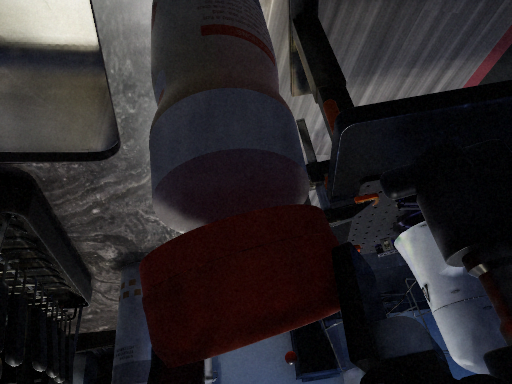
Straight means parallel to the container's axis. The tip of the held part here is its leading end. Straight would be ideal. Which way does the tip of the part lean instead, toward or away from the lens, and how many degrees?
Toward the lens, 13°
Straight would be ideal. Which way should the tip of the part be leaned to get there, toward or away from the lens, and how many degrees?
Away from the lens, 13°
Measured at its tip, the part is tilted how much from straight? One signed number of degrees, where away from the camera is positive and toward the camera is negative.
-13°
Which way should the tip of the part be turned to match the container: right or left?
Right
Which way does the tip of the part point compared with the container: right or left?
Left
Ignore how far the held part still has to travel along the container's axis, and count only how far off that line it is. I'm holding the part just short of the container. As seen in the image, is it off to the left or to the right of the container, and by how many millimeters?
To the left, 1.3 mm
